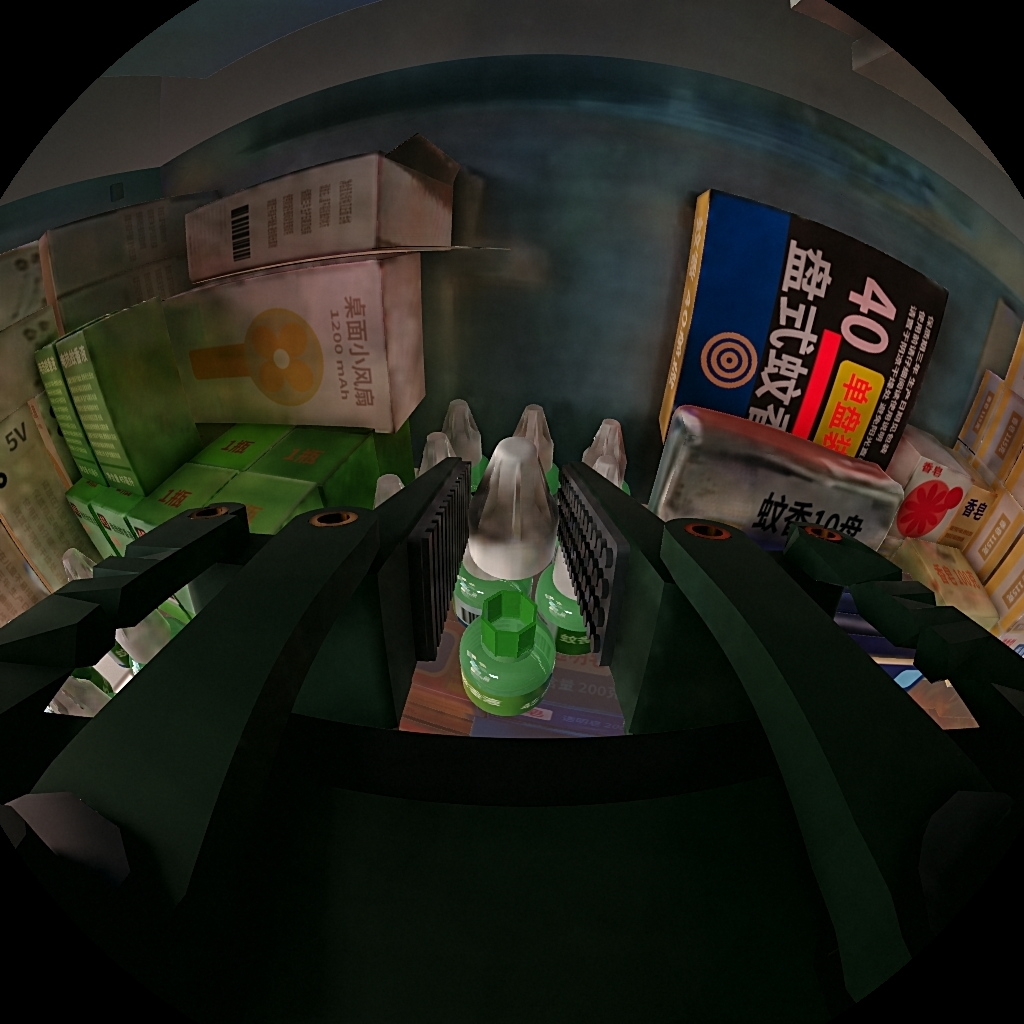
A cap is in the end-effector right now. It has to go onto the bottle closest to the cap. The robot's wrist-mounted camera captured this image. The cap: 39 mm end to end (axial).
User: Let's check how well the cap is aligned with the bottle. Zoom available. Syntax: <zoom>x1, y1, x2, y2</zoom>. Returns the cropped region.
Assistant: <zoom>310, 360, 670, 720</zoom>
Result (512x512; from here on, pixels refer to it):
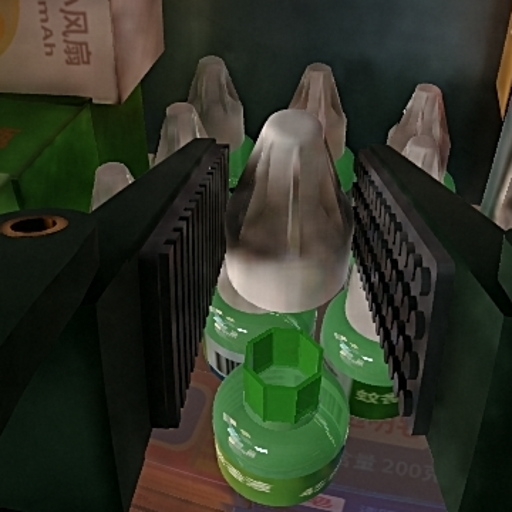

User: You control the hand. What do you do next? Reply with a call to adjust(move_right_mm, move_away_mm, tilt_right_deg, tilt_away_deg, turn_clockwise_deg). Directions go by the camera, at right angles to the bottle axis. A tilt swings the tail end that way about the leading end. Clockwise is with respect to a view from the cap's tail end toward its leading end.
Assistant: adjust(0.3, -2.2, 0, 9, 0)

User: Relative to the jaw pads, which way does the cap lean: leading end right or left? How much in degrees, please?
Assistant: 0°
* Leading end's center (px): (287, 261)
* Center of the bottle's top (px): (284, 358)
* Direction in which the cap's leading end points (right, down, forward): [-0.03, 0.66, 0.75]
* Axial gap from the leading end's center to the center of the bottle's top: 32.6 mm
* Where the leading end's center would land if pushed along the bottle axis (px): (283, 351)
